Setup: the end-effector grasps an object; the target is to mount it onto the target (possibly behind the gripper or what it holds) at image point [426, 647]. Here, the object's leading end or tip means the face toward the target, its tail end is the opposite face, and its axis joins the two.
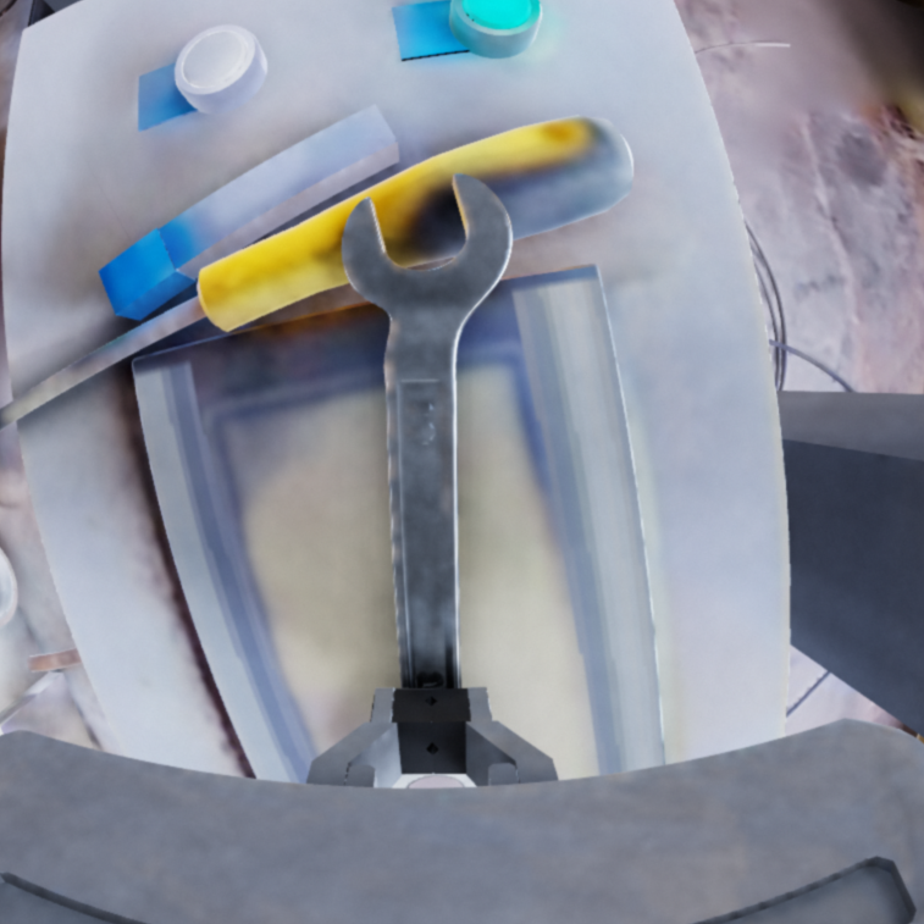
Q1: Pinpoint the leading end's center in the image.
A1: (430, 551)
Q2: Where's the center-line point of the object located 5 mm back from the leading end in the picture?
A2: (430, 558)
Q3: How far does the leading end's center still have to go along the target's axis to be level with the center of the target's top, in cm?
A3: 1.63 cm
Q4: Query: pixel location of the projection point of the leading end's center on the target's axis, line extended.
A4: (426, 674)
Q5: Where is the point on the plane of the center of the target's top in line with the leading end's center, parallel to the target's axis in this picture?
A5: (429, 534)
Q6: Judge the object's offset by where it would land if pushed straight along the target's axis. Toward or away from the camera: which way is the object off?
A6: Toward the camera
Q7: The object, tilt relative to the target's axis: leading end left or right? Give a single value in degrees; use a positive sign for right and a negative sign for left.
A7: 1
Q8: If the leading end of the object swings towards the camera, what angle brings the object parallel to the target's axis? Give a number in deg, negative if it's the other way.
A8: -4
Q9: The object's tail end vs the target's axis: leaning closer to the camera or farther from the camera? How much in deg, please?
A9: 4° farther
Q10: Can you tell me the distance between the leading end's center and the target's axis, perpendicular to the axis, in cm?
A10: 3.50
